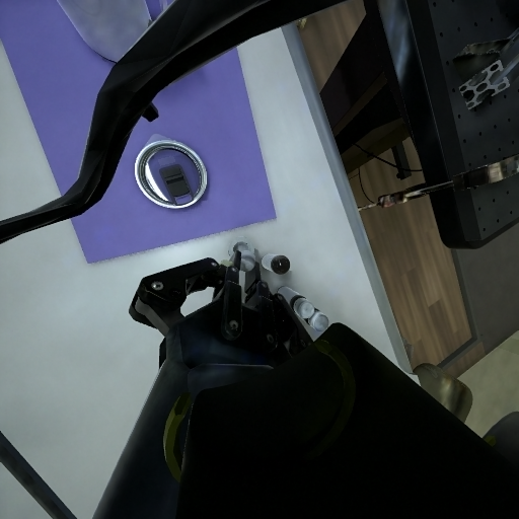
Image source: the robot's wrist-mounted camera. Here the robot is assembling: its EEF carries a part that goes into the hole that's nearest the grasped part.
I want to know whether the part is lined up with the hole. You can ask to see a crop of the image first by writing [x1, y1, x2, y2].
[200, 220, 310, 330]
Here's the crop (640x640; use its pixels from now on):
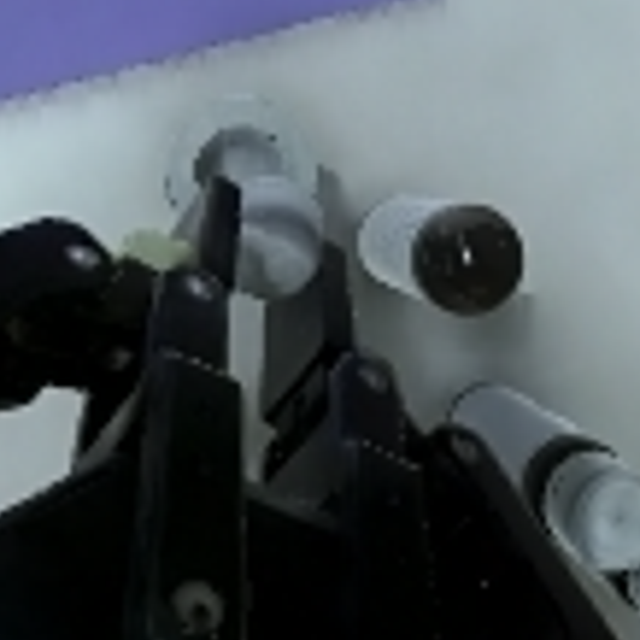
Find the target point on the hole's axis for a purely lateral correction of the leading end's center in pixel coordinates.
[256, 172]
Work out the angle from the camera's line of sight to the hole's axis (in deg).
5.5
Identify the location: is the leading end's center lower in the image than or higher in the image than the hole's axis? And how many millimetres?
10.0 mm lower
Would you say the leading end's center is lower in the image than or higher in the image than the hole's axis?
Lower
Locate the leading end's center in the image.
[270, 221]
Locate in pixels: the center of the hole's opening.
[243, 172]
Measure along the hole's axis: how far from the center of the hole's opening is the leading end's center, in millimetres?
Hard to tell from nearly end-on: roughly 12 to 34 mm. A side view would help.
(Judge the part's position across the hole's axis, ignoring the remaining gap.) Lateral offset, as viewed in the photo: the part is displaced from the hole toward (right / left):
Right
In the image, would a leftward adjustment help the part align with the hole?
Yes
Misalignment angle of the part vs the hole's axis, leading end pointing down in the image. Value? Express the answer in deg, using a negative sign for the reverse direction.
-28.4
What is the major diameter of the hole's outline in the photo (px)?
95
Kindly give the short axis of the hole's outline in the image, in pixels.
94
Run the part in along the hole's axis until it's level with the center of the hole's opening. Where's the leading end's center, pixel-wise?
[255, 214]
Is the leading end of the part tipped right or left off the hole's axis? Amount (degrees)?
8.2° right
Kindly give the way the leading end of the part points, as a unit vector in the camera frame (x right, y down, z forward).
[-0.04, -0.53, 0.85]
